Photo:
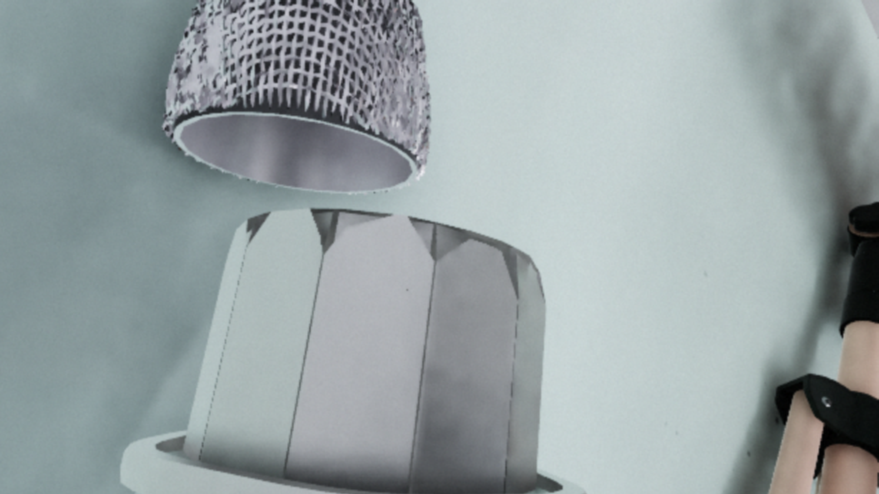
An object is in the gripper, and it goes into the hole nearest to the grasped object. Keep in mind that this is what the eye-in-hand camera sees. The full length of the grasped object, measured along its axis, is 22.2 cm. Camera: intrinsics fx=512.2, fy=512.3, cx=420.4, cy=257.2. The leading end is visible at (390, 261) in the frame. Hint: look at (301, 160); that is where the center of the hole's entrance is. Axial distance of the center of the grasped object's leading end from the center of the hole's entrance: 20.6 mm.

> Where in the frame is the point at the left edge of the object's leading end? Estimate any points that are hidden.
(236, 237)
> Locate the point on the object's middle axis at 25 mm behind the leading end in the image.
(365, 453)
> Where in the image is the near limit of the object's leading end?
(419, 213)
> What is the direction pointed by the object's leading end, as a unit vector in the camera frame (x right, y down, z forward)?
[0.11, -0.96, 0.27]
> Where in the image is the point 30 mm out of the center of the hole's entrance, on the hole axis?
(283, 321)
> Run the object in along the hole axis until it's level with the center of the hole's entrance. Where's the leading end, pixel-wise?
(403, 120)
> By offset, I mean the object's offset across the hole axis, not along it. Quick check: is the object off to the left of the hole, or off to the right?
It's off to the right.
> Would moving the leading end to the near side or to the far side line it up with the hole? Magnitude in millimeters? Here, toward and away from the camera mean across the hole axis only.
far side, 26.0 mm
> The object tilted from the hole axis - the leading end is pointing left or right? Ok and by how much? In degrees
right, 3 degrees
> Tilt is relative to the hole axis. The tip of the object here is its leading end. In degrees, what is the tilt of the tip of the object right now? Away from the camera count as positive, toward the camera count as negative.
+7°
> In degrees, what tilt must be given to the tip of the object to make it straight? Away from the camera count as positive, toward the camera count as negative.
-7°
